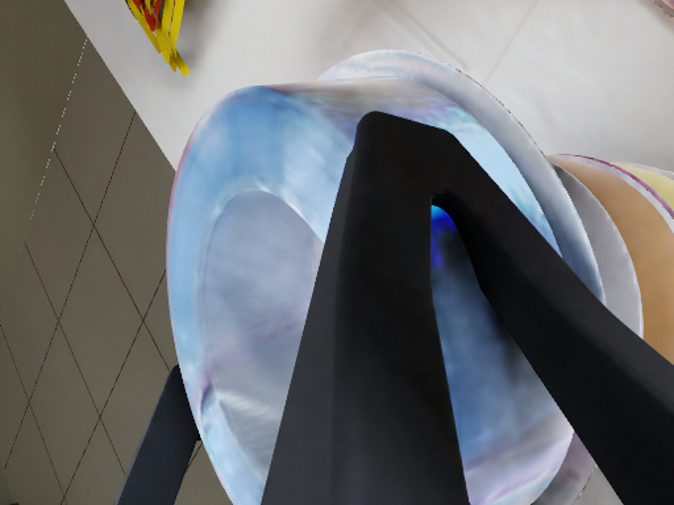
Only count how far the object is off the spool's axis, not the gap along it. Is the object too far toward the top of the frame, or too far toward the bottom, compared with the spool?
Too far toward the top
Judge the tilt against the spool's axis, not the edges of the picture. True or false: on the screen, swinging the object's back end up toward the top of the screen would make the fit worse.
False
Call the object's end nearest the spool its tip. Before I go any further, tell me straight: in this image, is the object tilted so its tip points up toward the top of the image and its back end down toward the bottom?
Yes
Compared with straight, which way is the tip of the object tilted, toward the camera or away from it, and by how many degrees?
Toward the camera, 6.3°
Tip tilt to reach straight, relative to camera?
6.3° away from the camera.
